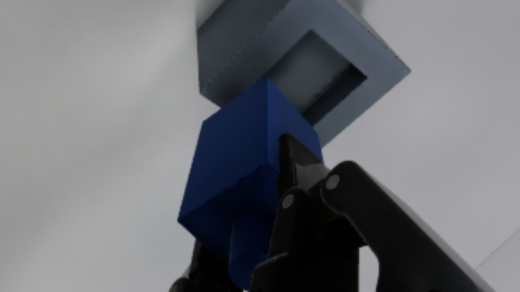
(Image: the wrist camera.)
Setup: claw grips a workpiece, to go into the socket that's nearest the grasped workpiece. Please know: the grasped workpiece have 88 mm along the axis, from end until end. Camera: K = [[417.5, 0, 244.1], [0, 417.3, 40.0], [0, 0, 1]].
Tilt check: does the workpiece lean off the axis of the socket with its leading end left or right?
right
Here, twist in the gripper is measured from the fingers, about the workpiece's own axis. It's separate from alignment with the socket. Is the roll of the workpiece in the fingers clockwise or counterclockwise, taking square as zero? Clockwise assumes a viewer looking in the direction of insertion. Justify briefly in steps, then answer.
Across its leading end, its midline runs from (228, 149) to (293, 105)
Square in the fingers, that would run from (232, 152) to (289, 101)
So it's rolled about 8° clockwise
=> clockwise
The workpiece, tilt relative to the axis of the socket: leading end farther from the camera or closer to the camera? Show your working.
Leading end at (260, 127)
50 mm back along its center line: (258, 193)
If it were straight, that would be at (278, 202)
The difference has a component of 13.2 px closer to the camera
At about 1.64 px/mm, that's 13.2 / 1.64 = 8.0 mm
Its back end leans asin(8.0 / 50) = 9° that way, so its leading end points farther from the camera
=> farther
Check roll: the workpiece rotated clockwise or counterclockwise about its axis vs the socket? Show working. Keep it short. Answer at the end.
Across its leading end, its midline runs from (228, 149) to (293, 105)
Matched to the socket, that would run from (232, 152) to (289, 101)
So it's rolled about 8° clockwise
=> clockwise
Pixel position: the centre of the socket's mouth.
(308, 84)
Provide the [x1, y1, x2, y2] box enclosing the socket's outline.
[247, 28, 368, 132]
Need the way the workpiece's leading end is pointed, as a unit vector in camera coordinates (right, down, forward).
[0.05, -0.36, 0.93]
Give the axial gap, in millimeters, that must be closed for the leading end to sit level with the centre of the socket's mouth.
23.6 mm
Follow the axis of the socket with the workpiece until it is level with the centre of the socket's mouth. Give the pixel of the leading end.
(253, 102)
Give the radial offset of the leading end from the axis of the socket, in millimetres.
33.8 mm
